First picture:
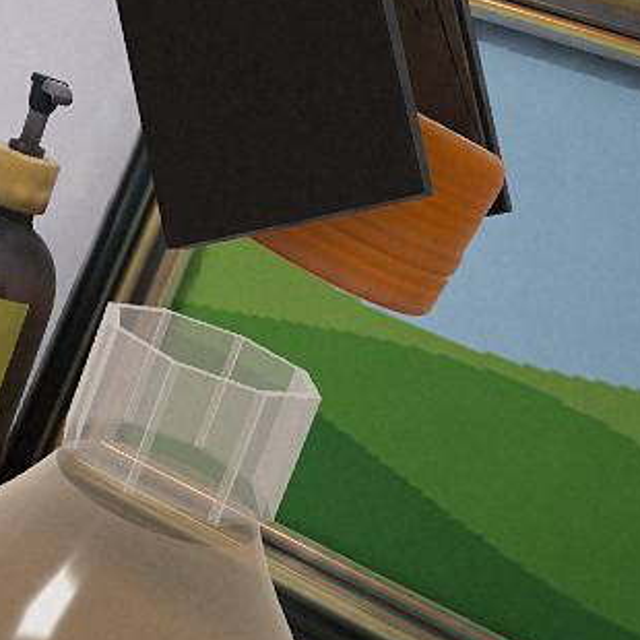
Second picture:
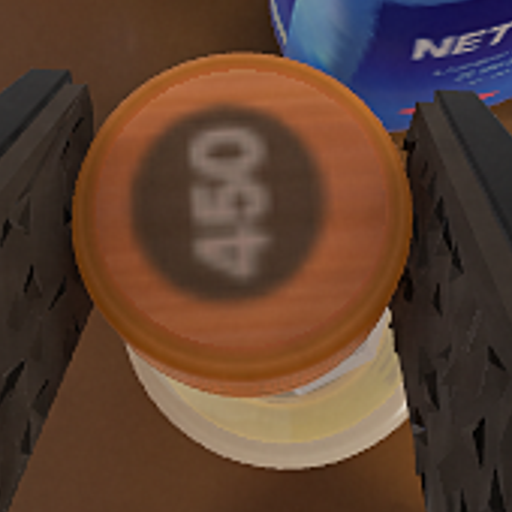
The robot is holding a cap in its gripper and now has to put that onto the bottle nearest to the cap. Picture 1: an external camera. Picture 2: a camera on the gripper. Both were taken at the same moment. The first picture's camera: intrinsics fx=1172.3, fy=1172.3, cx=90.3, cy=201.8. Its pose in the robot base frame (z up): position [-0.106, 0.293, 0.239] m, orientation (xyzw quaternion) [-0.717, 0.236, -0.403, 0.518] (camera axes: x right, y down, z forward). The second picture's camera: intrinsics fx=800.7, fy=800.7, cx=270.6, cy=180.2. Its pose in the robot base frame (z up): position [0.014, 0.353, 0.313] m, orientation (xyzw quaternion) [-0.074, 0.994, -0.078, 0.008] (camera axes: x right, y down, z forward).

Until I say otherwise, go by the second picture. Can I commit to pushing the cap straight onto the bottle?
No. Swing the cap's rear end 9° down in the image, pivoting on its leading end. Move the cap 5 mm right and 4 mm down in the image. Then slide it straight on.
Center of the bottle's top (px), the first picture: (211, 348)
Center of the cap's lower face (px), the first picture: (301, 242)
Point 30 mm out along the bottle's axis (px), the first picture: (306, 97)
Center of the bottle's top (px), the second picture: (293, 287)
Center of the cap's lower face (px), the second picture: (247, 249)
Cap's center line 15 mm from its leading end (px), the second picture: (242, 212)
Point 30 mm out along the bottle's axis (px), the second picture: (302, 280)
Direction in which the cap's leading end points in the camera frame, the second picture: [0.00, 0.31, 0.95]
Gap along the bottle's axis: 14 mm
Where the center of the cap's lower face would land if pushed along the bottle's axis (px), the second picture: (251, 257)
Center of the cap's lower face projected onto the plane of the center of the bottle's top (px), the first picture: (257, 358)
